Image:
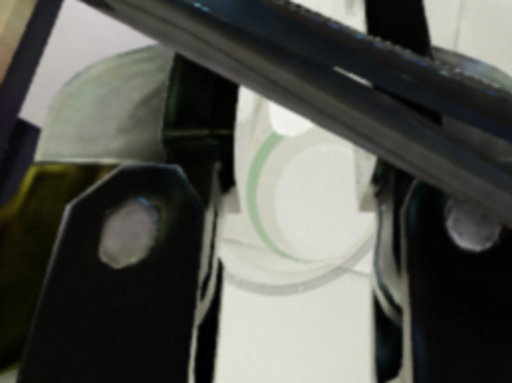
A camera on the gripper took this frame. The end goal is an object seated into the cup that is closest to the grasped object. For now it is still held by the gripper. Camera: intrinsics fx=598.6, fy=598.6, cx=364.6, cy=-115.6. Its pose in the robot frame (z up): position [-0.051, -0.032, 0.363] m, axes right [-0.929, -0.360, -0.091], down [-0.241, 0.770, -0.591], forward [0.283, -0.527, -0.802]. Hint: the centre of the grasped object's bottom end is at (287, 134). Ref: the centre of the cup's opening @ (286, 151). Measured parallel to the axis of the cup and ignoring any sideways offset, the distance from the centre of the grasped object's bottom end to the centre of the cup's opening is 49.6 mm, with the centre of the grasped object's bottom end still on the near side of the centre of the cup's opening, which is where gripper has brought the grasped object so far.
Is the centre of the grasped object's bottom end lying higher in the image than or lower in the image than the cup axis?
Lower
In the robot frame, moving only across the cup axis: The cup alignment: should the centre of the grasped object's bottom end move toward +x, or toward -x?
+x
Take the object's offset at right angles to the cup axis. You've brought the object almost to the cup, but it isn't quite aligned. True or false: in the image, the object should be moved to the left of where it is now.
True
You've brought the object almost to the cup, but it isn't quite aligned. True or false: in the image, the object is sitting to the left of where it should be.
False
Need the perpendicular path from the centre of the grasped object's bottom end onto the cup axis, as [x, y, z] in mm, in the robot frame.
[11.9, -1.4, 0.0]
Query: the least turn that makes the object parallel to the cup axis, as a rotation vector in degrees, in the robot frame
[-3, 12, 0]
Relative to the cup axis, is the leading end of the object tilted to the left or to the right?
Left
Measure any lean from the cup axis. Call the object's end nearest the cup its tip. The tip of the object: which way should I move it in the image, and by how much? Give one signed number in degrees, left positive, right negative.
-12°
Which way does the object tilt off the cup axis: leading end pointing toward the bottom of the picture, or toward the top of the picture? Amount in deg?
Up, 2 degrees
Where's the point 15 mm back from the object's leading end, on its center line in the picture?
(288, 123)
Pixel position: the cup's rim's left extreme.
(177, 154)
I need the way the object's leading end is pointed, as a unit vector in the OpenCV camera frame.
[-0.13, 0.56, 0.82]
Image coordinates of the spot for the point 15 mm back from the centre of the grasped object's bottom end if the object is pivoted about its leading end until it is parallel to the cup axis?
(277, 121)
